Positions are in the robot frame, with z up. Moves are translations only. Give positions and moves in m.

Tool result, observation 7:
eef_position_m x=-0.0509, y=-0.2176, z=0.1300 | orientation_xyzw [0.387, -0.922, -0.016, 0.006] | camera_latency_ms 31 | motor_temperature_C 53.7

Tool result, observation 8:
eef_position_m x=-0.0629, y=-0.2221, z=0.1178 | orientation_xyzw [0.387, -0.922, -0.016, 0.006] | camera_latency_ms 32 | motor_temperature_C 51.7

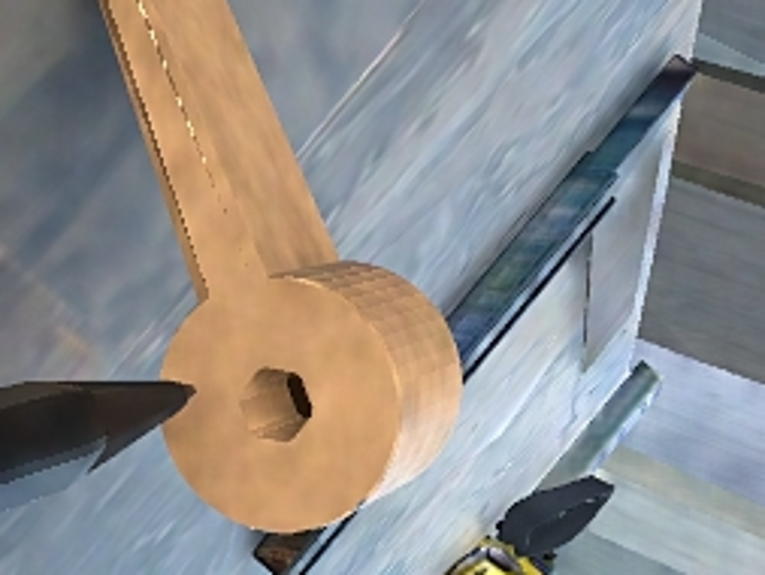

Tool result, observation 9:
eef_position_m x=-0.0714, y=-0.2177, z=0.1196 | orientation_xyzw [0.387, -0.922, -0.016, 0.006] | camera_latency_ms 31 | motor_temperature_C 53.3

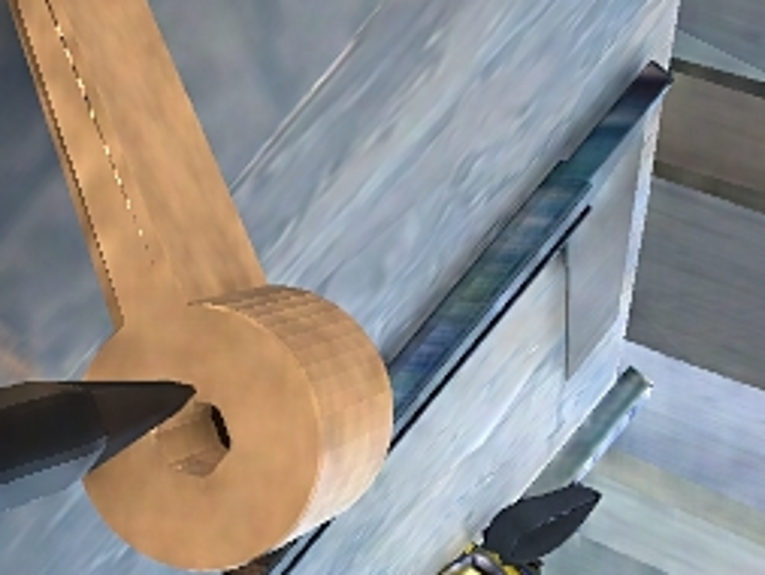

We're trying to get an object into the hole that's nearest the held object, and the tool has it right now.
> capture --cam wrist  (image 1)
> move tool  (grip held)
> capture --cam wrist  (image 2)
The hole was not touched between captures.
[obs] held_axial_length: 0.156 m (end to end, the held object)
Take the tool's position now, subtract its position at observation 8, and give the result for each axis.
x=-0.0085, y=0.0044, z=0.0018

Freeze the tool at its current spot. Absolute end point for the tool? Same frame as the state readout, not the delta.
x=-0.0714, y=-0.2177, z=0.1196
